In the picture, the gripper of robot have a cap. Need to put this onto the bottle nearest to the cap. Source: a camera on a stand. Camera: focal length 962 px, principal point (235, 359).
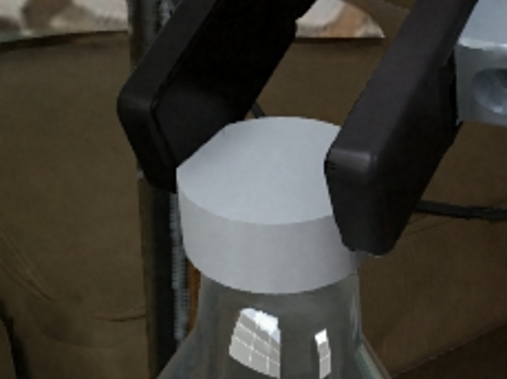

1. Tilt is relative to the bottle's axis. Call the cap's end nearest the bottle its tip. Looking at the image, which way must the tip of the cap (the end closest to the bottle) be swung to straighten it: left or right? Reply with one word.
left

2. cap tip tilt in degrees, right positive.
2.8

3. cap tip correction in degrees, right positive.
-2.8

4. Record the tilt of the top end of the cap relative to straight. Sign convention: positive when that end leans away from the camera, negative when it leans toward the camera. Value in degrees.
-6.5°

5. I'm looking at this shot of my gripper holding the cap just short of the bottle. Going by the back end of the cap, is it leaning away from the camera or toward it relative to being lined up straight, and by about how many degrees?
Toward the camera, 6.5°
